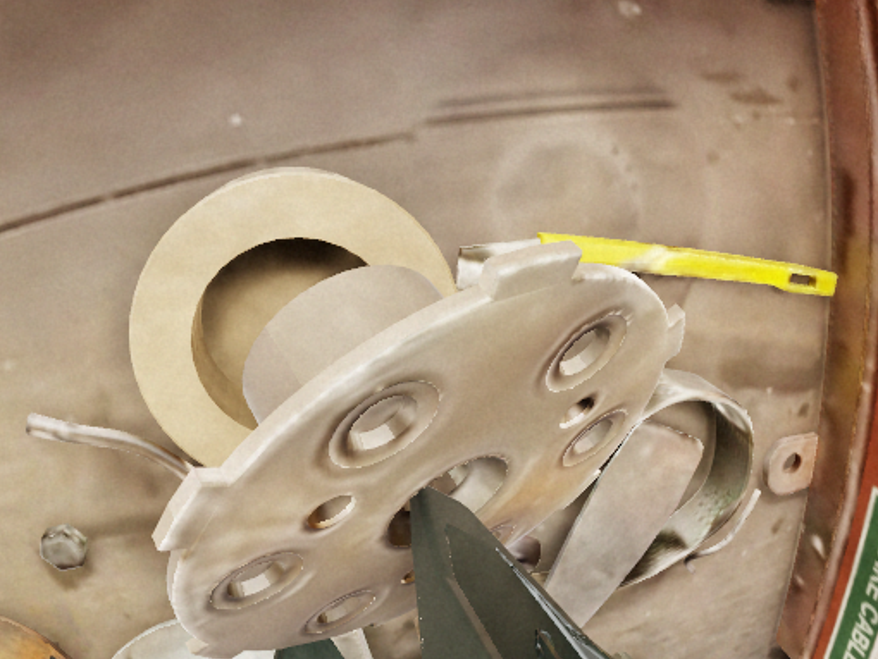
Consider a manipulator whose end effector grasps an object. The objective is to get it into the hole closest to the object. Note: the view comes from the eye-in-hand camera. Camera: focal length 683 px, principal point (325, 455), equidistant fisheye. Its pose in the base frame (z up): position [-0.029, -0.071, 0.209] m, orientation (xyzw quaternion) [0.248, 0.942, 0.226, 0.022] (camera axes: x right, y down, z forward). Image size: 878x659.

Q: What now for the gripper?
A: Tilt the object's back end 17° to the left and 34° toward the viewer, pivoting on its leading end. Move the object 10 mm to the left and 2 mm away from the viewer. Then slide it straight in.
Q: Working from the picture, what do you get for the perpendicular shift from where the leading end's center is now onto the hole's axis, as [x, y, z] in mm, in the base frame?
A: [10.5, -1.1, 0.0]
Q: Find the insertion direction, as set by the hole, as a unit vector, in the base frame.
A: [0.00, 0.00, -1.00]
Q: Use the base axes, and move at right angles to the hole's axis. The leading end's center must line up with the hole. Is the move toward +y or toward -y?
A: -y
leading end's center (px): (344, 350)
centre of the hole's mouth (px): (296, 342)
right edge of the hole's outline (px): (400, 320)
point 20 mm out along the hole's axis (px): (299, 368)
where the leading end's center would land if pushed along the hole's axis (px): (336, 326)
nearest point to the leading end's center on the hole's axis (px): (299, 369)
